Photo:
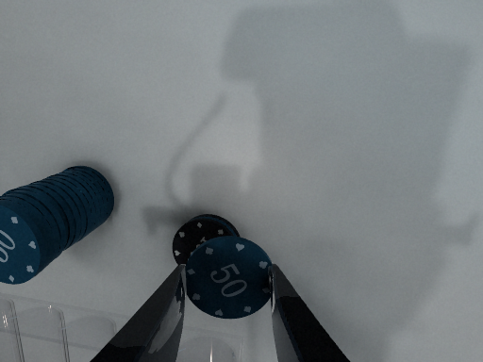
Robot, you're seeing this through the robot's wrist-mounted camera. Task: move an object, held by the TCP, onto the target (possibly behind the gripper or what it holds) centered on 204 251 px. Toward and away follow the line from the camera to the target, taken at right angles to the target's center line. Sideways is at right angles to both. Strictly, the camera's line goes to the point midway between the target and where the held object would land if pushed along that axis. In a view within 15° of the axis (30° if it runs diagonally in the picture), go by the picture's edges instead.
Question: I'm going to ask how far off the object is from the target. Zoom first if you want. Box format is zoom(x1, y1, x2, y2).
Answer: zoom(130, 112, 380, 362)
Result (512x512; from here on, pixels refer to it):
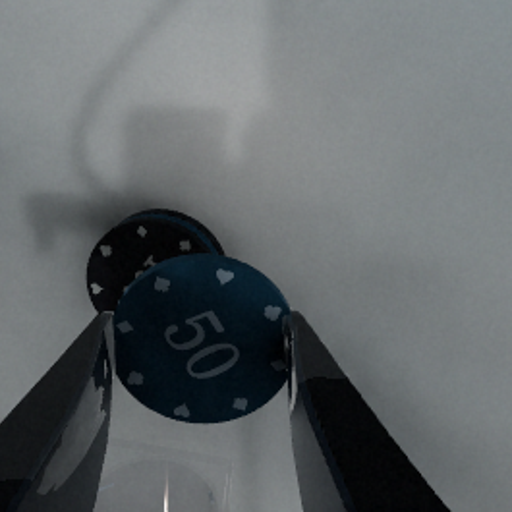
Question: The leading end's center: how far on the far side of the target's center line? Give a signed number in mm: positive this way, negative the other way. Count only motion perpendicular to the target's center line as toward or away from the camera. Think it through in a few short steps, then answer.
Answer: Leading end at x=203, y=337, target at x=151, y=286
Gap along the axis ≈ 30.4 mm
Pushed straight on, it lands at x=225, y=268
Its miss has a component of 47.6 px toward the camera
Scale that way ≈ 3.27 px/mm
Offset = 47.6 / 3.27 = 14.6 mm
Final answer: -14.6
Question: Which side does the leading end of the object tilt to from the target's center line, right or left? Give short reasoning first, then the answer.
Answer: Leading end at x=203, y=337
10 mm back along its center line: x=200, y=370
If it were straight, that would be at x=192, y=368
The difference has a component of 7.6 px right
At about 5.3 px/mm, that's 7.6 / 5.3 = 1.4 mm
Its back end leans asin(1.4 / 10) = 8° that way, so its leading end points left
Final answer: left
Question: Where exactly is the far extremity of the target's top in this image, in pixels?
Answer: x=127, y=340
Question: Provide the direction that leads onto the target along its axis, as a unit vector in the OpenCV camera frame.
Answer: [0.15, -0.22, 0.96]
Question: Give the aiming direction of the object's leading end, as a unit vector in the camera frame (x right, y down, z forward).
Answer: [0.01, -0.25, 0.97]
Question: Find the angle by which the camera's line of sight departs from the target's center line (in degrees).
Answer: 34 deg
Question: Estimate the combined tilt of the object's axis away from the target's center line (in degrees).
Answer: 8 deg
